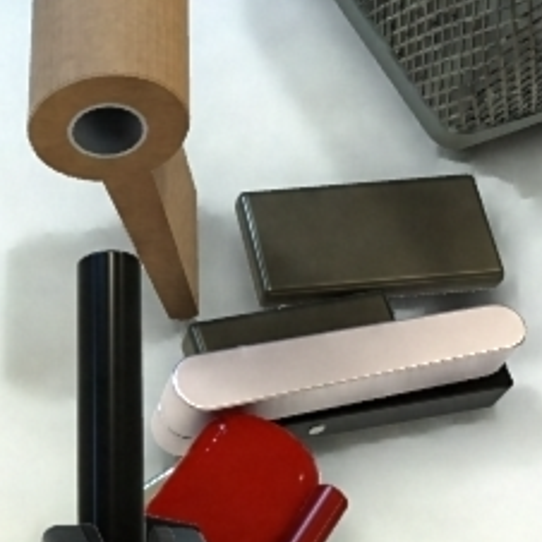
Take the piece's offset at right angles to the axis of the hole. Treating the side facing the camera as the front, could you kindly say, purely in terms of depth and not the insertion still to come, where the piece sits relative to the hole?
In front of it

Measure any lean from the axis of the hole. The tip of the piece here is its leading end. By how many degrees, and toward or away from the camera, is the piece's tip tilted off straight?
11.9 degrees, toward the camera.
